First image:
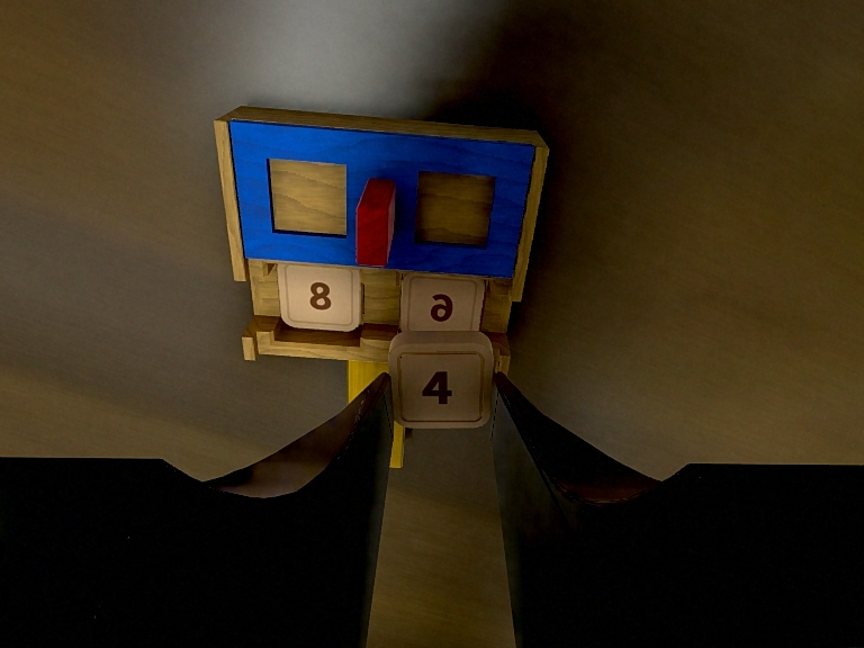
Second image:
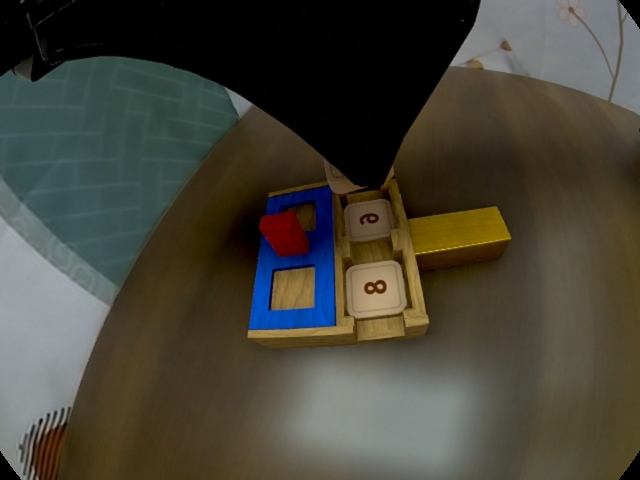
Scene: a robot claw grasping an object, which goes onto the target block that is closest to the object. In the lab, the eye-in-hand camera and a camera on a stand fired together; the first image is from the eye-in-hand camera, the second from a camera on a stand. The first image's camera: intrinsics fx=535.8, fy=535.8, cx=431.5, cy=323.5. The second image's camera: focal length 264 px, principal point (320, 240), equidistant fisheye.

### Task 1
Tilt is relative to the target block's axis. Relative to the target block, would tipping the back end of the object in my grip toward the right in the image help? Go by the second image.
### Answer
Yes
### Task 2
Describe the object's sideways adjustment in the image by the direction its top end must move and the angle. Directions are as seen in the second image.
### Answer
Right, 3.9°
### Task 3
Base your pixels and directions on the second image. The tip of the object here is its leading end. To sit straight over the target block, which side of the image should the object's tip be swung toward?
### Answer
Left
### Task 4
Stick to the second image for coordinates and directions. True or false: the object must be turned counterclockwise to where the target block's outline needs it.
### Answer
False
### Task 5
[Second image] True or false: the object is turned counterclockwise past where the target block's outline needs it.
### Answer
True
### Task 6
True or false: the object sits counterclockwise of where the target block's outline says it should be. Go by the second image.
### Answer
True.
